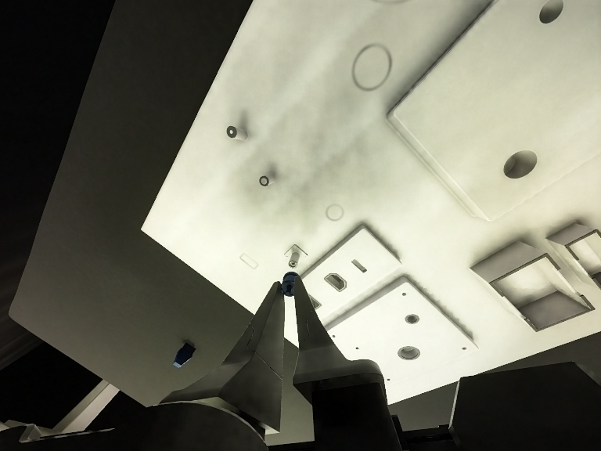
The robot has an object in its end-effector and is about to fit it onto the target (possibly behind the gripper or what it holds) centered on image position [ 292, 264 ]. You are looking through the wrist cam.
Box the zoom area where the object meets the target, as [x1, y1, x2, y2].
[220, 230, 320, 330]
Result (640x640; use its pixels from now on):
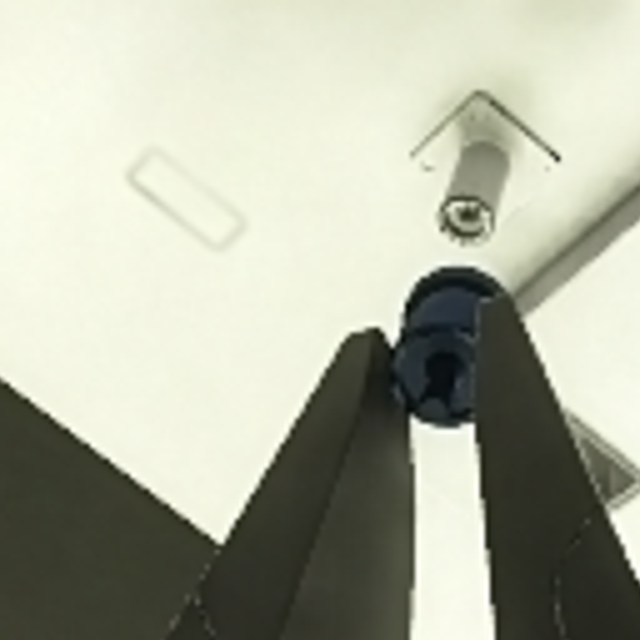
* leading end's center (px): (460, 316)
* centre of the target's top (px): (465, 222)
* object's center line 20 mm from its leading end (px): (436, 403)
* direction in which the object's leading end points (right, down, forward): [0.09, -0.17, 0.98]
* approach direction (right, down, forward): [0.15, -0.36, 0.92]
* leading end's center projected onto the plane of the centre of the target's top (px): (483, 237)

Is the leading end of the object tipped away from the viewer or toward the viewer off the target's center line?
away

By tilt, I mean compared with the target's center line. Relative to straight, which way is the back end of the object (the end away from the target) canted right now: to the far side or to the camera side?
Camera side
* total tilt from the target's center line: 11.8°
